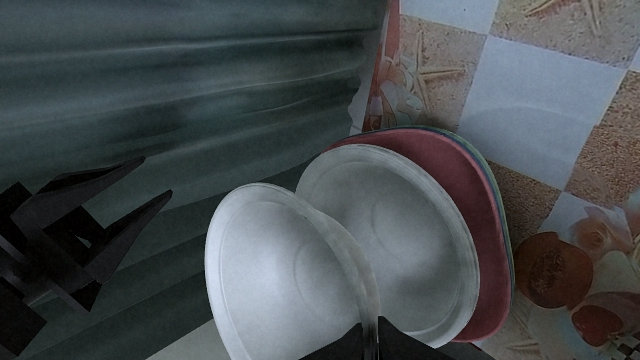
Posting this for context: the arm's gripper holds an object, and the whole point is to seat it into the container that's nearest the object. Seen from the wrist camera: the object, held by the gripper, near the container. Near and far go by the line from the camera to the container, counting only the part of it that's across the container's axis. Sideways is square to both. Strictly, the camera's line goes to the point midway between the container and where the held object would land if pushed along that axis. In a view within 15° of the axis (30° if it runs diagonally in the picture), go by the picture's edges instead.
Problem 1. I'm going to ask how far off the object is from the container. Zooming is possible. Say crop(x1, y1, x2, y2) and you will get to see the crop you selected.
crop(140, 20, 480, 360)
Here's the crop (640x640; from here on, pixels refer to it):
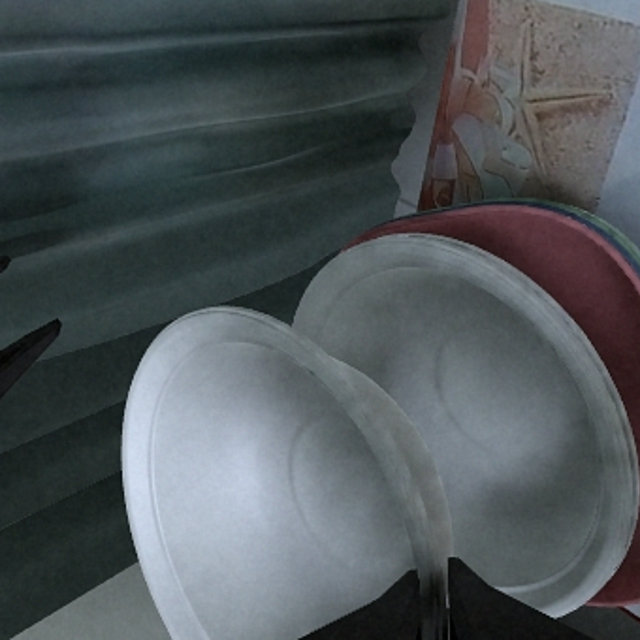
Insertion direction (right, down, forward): [0.68, -0.29, 0.67]
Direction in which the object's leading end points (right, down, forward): [0.69, -0.15, 0.71]
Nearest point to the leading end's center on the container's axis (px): [378, 471]
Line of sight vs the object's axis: 49°
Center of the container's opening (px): [426, 438]
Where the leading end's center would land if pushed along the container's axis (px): [398, 460]

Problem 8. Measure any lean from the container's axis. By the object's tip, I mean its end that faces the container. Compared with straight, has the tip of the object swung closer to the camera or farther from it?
farther
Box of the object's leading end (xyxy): [271, 376, 446, 609]
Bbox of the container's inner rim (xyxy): [295, 255, 608, 613]
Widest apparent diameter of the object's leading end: 245 px
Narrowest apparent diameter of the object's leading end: 157 px

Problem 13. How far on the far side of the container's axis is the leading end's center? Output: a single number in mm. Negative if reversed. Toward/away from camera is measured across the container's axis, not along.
18.6

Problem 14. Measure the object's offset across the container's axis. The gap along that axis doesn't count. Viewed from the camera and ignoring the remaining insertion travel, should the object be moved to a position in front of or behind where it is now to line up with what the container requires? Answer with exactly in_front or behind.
in_front
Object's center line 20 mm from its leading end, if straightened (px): [306, 522]

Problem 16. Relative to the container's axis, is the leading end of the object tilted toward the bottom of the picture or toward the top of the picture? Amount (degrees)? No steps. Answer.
6° down

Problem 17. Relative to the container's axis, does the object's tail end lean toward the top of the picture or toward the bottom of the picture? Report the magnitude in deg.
6° up
